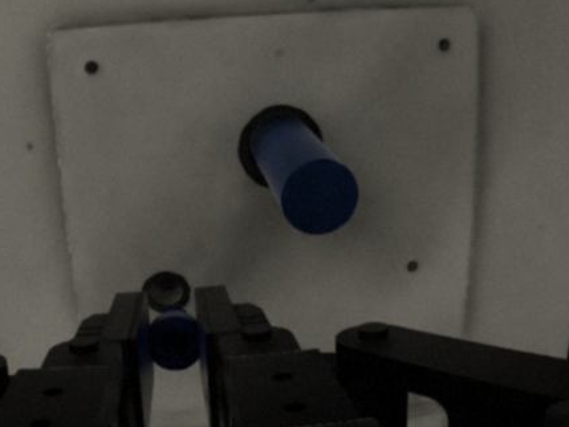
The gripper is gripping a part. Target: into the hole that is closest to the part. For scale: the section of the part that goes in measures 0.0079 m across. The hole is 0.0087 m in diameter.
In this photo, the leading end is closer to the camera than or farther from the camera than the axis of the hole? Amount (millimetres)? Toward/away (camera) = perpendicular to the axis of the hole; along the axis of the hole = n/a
farther, 3.4 mm
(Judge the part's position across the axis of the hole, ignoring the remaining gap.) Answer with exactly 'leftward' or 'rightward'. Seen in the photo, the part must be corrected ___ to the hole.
leftward
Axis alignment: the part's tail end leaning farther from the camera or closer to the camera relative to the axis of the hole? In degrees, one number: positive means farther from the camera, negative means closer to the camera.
-18
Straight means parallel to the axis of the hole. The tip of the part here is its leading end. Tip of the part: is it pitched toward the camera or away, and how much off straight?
Away, 18°
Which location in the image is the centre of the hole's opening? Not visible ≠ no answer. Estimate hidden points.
(166, 292)
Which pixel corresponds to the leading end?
(174, 320)
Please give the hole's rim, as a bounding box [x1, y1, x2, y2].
[150, 278, 182, 306]
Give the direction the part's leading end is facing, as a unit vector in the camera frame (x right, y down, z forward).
[0.00, 0.12, 0.99]
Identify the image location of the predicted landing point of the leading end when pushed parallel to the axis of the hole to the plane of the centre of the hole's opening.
(173, 303)
